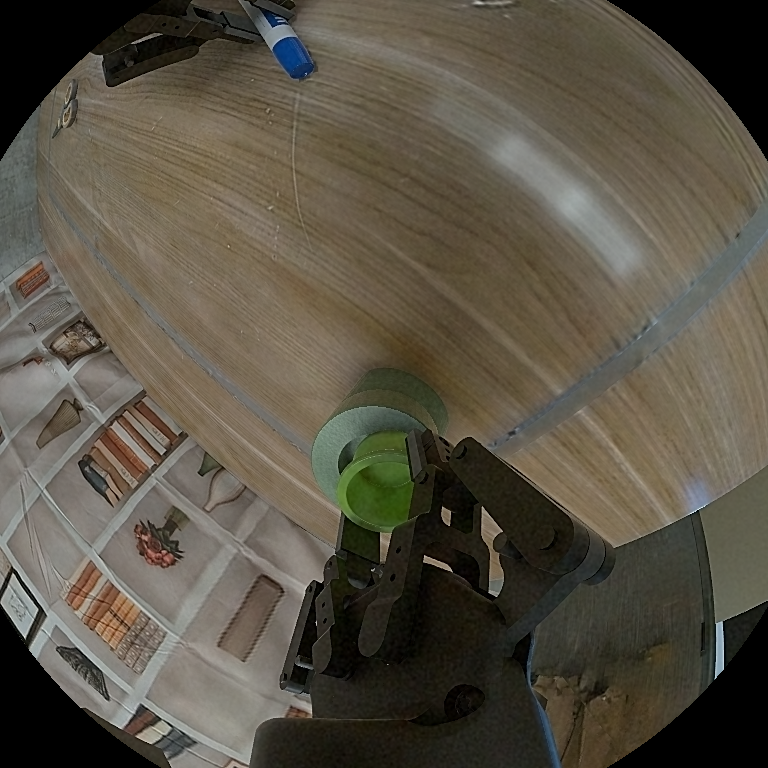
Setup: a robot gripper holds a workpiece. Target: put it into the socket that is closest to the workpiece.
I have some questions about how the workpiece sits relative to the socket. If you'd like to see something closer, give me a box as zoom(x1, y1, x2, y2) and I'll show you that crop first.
zoom(280, 350, 480, 550)
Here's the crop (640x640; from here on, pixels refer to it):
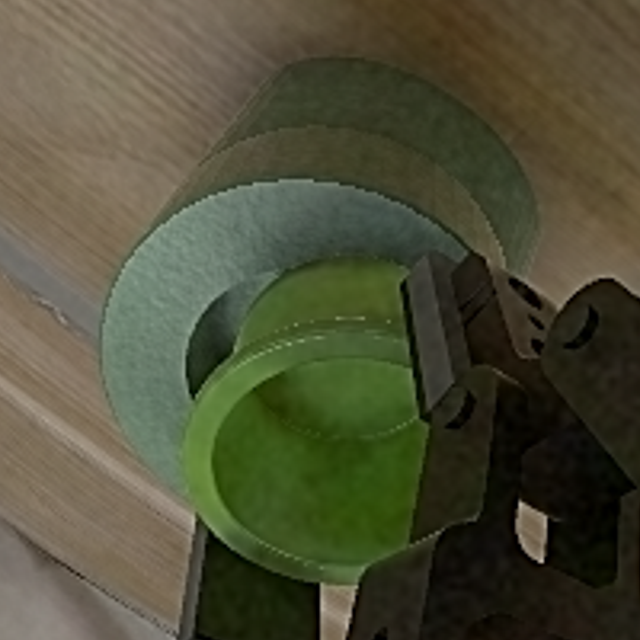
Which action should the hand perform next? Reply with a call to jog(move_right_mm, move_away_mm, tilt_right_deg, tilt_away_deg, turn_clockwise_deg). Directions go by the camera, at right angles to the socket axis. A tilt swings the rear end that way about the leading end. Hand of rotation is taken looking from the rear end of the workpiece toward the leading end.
jog(-7.0, 10.9, -5, -3, 0)
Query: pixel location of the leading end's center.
(349, 350)
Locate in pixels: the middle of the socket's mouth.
(305, 380)
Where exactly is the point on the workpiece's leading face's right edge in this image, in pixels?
(457, 365)
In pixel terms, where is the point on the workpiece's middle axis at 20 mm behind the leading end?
(349, 415)
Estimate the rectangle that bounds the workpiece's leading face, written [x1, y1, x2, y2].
[239, 253, 459, 437]
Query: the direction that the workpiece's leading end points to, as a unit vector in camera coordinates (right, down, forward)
[0.01, -0.32, 0.95]
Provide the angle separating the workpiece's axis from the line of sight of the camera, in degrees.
33
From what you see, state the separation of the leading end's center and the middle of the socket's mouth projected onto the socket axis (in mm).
5
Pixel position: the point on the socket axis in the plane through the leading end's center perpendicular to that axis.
(302, 392)
